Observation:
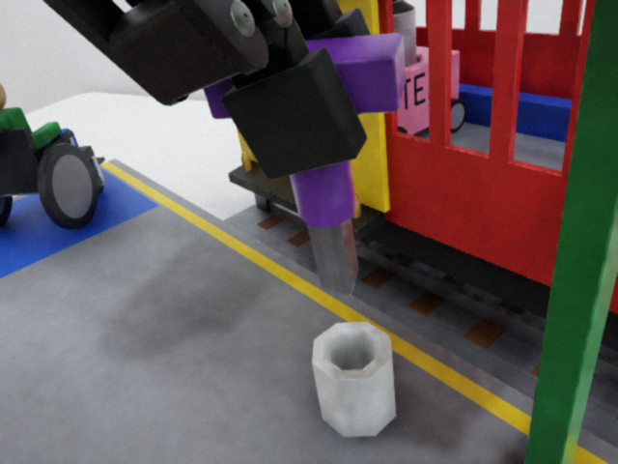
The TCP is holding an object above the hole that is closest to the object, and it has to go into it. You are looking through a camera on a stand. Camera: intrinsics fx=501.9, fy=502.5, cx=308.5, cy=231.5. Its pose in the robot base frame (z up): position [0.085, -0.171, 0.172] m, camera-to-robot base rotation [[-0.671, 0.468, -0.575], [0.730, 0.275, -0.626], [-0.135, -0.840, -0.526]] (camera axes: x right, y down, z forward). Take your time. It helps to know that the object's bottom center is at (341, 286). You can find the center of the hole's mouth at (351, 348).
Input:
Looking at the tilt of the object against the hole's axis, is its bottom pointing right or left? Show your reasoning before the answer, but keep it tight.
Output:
Bottom at (341, 286)
30 mm back along its center line: (323, 189)
If it were straight, that would be at (328, 180)
The difference has a component of 5.5 px left
At about 4.59 px/mm, that's 5.5 / 4.59 = 1.2 mm
Its upper end leans asin(1.2 / 30) = 2° that way, so its bottom points right
So: right
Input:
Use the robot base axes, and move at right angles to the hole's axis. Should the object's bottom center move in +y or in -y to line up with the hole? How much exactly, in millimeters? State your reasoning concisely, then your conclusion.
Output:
Move right ≈ 0.5 mm, along [-0.69, 0.72, 0.00]
Move away from the camera ≈ 2.2 mm, along [-0.72, -0.69, 0.00]
y: 0.5 × 0.72 + 2.2 × -0.69 = -1.2 mm
So: 1.2 mm -y
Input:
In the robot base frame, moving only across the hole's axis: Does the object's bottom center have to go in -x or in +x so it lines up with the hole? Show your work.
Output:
Move right ≈ 0.5 mm, along [-0.69, 0.72, 0.00]
Move away from the camera ≈ 2.2 mm, along [-0.72, -0.69, 0.00]
x: 0.5 × -0.69 + 2.2 × -0.72 = -1.9 mm
So: -x
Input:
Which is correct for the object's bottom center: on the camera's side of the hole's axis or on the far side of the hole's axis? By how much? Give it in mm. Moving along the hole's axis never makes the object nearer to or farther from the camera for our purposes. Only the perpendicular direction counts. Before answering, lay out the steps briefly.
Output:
Bottom at (341, 286), hole at (351, 348)
Gap along the axis ≈ 24.0 mm
Pushed straight in, it lands at (350, 354)
Its miss has a component of 5.8 px towards the camera
Scale that way ≈ 2.64 px/mm
Offset = 5.8 / 2.64 = 2.2 mm
So: 2.2 mm to the camera's side
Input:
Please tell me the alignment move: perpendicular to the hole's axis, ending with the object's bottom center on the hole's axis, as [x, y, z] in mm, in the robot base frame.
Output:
[-1.9, -1.2, 0.0]
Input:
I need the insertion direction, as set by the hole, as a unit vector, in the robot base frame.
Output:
[0.00, 0.00, -1.00]
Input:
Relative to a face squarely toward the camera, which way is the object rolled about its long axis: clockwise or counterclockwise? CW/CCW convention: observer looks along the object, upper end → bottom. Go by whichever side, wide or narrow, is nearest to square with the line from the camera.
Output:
clockwise
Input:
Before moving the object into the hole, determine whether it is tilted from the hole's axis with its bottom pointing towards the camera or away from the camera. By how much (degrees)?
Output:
7 degrees away
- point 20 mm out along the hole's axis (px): (344, 293)
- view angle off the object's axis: 45 degrees
